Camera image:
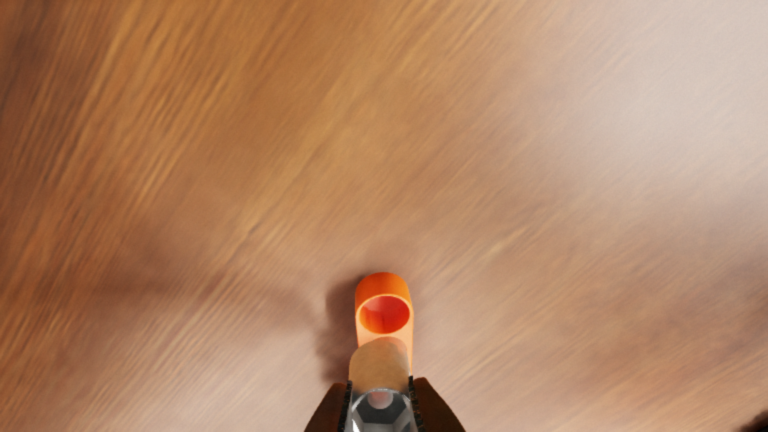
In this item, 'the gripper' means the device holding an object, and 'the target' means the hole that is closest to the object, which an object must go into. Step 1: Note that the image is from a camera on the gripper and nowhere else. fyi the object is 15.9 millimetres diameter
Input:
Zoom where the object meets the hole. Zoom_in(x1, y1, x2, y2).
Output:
zoom_in(290, 192, 530, 432)
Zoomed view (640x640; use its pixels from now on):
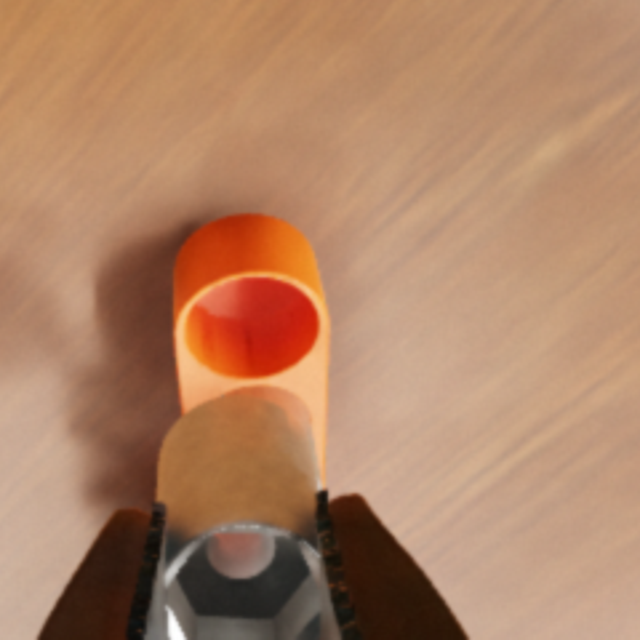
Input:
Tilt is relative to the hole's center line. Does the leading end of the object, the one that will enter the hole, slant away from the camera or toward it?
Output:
away
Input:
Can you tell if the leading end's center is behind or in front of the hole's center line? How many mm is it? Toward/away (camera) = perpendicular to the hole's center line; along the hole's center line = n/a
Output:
0.3 mm in front
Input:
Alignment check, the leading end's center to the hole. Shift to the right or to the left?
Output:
right
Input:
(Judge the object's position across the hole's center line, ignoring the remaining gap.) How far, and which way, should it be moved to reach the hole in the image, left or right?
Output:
3.2 mm right
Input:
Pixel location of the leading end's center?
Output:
(235, 462)
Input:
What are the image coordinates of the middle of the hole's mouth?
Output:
(251, 329)
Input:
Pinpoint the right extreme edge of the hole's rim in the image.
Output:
(318, 322)
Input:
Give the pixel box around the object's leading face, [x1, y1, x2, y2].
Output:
[158, 392, 311, 530]
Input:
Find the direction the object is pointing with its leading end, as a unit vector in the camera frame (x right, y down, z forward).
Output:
[-0.06, -0.20, 0.98]
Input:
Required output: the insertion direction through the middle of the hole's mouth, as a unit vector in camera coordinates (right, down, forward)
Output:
[-0.08, -0.49, 0.87]
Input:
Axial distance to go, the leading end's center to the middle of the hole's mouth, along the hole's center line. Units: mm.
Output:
19.3 mm
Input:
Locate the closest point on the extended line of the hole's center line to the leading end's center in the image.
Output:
(266, 461)
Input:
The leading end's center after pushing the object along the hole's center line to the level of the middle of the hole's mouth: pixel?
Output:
(225, 330)
